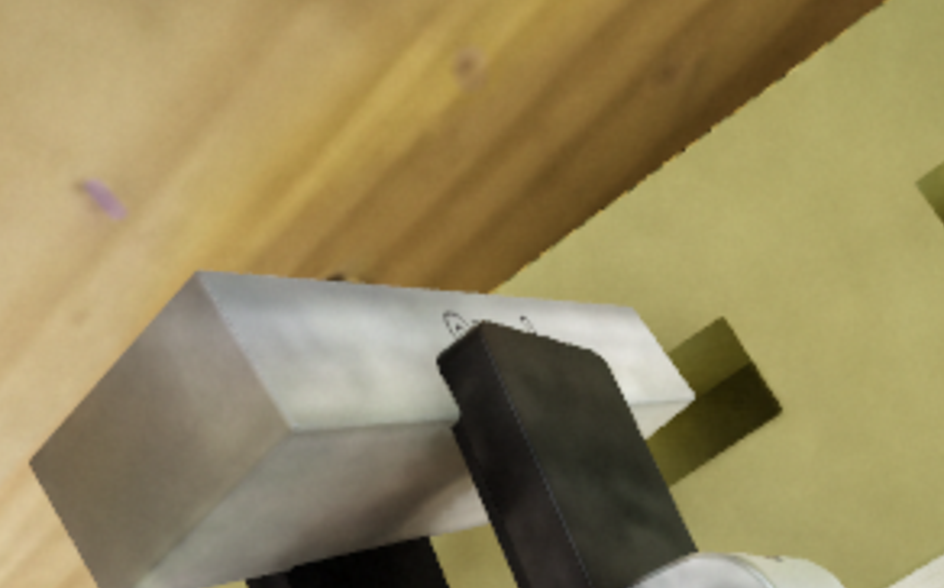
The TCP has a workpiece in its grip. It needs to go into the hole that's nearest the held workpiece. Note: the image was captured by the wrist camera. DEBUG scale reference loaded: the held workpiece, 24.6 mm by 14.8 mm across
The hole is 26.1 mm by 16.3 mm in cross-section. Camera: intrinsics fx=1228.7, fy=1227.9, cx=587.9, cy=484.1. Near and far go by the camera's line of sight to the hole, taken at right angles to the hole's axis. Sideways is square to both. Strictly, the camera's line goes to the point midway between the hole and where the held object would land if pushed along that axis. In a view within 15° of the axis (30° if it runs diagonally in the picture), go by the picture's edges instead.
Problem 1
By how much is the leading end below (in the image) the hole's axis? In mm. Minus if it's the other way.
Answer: +4.1
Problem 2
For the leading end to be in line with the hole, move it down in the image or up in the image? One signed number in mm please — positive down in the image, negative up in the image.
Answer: -4.1
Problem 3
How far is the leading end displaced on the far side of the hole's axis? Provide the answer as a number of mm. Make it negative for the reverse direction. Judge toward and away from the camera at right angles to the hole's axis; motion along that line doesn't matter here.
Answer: +5.4
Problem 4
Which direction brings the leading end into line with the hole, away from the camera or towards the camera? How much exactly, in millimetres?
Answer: Towards, 5.4 mm
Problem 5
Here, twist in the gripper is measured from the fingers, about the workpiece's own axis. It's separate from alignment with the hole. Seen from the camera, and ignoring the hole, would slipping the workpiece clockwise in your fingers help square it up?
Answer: Yes
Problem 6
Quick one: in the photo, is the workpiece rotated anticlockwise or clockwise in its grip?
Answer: It's rotated anticlockwise in its grip.
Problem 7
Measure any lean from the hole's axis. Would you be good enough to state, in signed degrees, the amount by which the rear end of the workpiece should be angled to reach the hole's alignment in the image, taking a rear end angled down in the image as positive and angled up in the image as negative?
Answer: -14°
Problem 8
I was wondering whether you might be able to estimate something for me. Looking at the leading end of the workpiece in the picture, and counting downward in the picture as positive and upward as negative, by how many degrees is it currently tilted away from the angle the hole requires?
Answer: -14°
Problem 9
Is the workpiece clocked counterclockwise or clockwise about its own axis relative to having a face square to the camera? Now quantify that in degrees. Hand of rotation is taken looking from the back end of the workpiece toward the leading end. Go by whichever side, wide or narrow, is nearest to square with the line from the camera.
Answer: Counterclockwise, 32°
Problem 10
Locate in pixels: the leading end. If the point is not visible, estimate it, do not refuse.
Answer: [595, 409]
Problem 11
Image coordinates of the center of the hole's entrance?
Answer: [673, 416]
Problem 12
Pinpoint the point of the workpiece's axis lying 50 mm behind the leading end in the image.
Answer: [356, 429]
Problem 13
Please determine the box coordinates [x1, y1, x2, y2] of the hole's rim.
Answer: [570, 314, 784, 516]
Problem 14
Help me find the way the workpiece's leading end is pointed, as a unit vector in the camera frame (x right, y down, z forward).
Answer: [0.45, -0.09, 0.89]
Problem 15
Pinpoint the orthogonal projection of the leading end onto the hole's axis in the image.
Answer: [644, 399]
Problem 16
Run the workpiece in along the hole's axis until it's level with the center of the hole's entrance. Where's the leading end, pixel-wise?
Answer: [627, 425]
